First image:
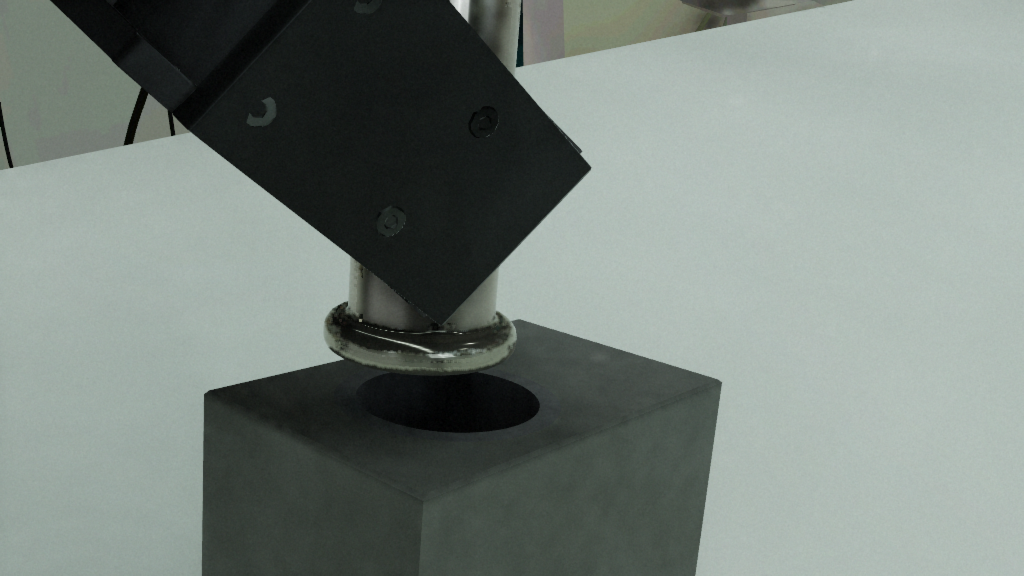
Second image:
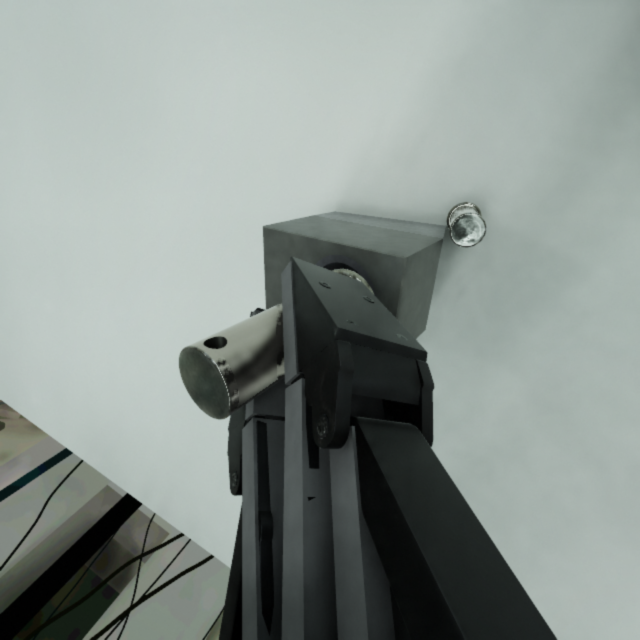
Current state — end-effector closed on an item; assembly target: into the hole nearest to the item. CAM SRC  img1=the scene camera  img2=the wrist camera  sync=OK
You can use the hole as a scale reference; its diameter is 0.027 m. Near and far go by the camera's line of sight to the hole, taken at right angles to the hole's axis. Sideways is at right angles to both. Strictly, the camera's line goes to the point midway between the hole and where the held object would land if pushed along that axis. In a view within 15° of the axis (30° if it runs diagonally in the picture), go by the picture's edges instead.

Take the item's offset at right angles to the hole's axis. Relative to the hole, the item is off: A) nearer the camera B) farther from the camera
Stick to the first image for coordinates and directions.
A
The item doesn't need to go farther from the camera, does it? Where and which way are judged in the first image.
Yes, it does.
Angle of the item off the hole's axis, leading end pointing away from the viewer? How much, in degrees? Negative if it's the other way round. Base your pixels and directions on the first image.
0
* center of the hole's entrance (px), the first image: [448, 397]
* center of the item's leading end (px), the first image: [419, 348]
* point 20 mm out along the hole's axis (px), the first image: [457, 265]
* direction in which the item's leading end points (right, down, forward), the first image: [-0.08, 0.97, 0.23]
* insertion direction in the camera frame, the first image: [-0.08, 0.97, 0.23]
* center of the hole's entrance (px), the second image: [340, 294]
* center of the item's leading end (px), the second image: [347, 301]
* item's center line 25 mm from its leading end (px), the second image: [305, 325]
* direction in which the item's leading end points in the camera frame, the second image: [0.60, -0.34, 0.73]
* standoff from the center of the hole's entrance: 10.2 mm
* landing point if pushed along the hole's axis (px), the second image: [361, 293]
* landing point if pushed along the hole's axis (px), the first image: [415, 418]
